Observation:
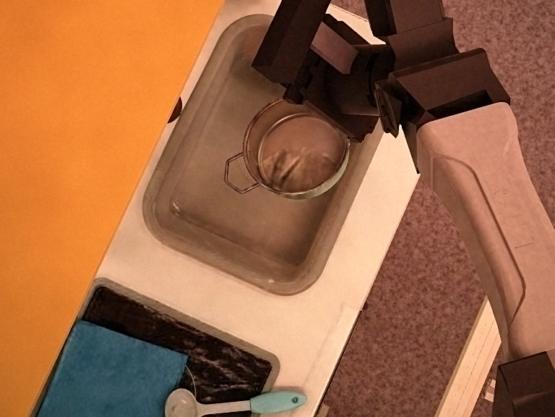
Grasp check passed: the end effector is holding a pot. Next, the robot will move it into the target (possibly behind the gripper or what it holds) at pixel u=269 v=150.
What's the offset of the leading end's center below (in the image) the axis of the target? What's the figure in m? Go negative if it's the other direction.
+0.0086
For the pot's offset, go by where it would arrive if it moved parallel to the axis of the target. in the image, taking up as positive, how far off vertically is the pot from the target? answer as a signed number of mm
-8.6 mm
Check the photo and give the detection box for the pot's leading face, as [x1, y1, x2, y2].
[258, 113, 348, 199]
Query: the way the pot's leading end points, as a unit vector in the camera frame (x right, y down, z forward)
[0.25, 0.32, 0.91]
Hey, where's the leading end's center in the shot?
(302, 155)
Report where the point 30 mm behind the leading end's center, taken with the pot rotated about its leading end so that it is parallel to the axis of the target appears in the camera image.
(303, 150)
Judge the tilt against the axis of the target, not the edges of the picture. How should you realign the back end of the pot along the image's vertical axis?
Tilt it down
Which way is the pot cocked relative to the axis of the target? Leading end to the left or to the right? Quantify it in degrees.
right, 15°
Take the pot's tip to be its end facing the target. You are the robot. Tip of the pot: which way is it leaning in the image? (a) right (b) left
a
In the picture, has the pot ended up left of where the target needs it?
No
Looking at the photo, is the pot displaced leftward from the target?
No
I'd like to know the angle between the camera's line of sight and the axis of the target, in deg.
10°
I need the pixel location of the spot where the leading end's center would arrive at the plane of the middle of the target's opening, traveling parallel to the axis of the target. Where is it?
(301, 159)
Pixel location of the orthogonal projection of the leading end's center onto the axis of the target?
(269, 146)
